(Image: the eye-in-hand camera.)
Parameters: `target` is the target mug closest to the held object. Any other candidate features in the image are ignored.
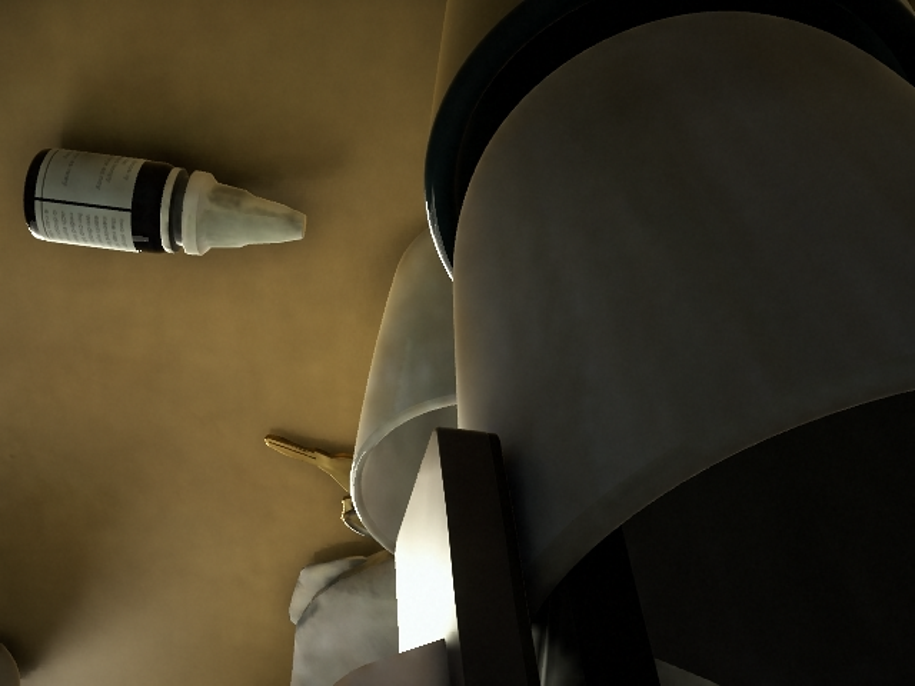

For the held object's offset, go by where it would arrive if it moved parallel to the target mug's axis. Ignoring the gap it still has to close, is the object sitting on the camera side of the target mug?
Yes
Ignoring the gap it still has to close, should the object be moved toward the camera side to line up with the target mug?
No
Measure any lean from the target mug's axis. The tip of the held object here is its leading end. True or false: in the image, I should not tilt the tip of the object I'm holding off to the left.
True
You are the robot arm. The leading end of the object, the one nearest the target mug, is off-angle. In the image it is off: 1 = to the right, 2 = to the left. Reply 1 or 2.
2
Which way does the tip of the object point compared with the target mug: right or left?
Left
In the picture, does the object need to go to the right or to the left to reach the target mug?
It needs to go to the right.
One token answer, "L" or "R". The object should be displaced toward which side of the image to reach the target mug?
R
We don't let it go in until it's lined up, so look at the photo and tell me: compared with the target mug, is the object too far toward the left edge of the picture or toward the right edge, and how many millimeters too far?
Toward the left edge, 1.0 mm
